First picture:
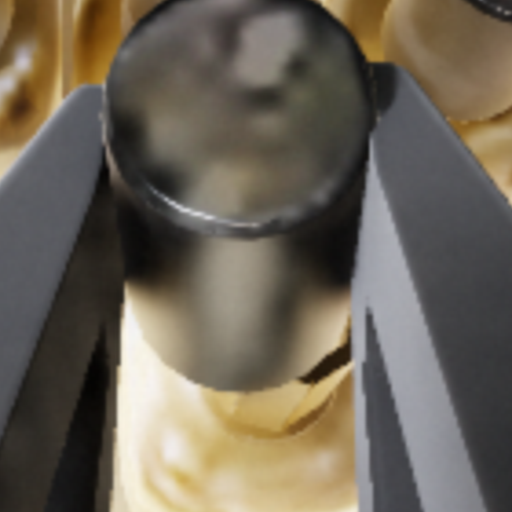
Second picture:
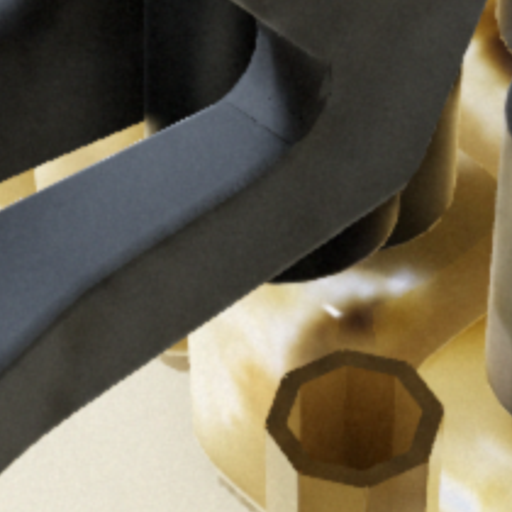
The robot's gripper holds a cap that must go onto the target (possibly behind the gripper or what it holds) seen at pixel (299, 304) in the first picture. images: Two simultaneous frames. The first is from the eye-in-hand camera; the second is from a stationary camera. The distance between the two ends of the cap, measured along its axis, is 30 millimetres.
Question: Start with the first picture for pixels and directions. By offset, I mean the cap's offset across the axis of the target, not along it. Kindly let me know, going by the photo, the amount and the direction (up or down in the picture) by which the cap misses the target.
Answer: Down, 1.6 mm
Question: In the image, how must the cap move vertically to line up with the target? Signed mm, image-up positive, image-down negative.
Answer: +1.6 mm
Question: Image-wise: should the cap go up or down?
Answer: Up
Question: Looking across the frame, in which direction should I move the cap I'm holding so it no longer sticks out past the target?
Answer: To the right.
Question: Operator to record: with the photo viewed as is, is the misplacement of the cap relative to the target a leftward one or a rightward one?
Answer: Leftward
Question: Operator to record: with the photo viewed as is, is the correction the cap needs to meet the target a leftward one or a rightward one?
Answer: Rightward
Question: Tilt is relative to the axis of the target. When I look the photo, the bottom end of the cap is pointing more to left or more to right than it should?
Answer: right
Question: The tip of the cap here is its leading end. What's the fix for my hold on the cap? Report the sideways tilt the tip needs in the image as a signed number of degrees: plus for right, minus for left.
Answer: -5°
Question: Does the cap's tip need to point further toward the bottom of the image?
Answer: No
